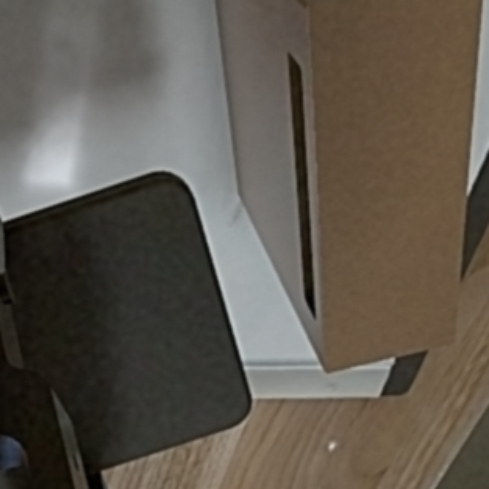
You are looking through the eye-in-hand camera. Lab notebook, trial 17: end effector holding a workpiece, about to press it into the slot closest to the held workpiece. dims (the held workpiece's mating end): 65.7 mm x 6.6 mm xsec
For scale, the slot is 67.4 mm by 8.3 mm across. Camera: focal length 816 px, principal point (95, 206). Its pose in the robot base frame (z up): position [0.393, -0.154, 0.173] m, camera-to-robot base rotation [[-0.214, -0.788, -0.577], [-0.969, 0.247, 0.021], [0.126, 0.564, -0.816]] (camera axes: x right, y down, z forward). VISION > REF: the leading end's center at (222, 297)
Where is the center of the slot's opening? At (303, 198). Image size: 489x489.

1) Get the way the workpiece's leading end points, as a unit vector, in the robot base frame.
[0.06, -1.00, -0.05]
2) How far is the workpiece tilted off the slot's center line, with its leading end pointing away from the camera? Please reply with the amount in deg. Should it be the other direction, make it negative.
-1
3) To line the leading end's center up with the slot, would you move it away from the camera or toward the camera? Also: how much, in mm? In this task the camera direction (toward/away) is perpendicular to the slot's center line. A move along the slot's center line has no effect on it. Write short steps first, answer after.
Leading end at (222, 297), slot at (303, 198)
Gap along the axis ≈ 21.5 mm
Pushed straight in, it lands at (318, 274)
Its miss has a component of 4.9 px away from the camera
Scale that way ≈ 1.08 px/mm
Offset = 4.9 / 1.08 = 4.5 mm
Answer: 4.5 mm toward
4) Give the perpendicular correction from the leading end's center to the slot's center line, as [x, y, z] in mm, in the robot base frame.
[15.6, -0.3, -7.5]
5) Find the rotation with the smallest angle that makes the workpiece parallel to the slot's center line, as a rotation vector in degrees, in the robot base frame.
[-3, 0, -4]
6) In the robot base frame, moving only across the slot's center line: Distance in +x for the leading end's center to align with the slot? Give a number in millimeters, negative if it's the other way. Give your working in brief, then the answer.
Move down in the image ≈ -16.7 mm, along [-0.76, 0.01, 0.65]
Move away from the camera ≈ -4.5 mm, along [-0.65, 0.01, -0.76]
x: -16.7 × -0.76 + -4.5 × -0.65 = 15.6 mm
Answer: 15.6
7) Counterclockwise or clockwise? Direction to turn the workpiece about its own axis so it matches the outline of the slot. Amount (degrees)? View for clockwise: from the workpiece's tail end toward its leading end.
12° clockwise
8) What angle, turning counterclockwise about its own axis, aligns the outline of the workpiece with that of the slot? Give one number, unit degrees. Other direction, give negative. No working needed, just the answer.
-12
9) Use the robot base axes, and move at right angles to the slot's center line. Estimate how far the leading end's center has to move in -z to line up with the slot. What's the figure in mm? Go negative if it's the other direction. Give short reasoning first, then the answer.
Move down in the image ≈ -16.7 mm, along [-0.76, 0.01, 0.65]
Move away from the camera ≈ -4.5 mm, along [-0.65, 0.01, -0.76]
z: -16.7 × 0.65 + -4.5 × -0.76 = -7.4 mm
Answer: 7.4
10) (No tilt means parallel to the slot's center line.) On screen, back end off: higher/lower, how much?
Lower, 5°
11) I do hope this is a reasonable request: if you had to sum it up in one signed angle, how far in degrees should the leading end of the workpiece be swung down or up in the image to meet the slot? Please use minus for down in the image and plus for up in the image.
-5°
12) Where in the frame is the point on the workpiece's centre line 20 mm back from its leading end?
(136, 326)
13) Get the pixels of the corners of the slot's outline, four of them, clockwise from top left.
(287, 49), (301, 67), (316, 322), (304, 299)
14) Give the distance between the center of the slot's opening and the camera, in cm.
18.2 cm
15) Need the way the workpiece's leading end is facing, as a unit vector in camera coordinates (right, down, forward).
[0.95, -0.32, -0.02]
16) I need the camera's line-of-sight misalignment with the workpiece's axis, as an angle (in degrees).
85
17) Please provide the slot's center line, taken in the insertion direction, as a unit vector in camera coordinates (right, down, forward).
[0.97, -0.23, -0.01]
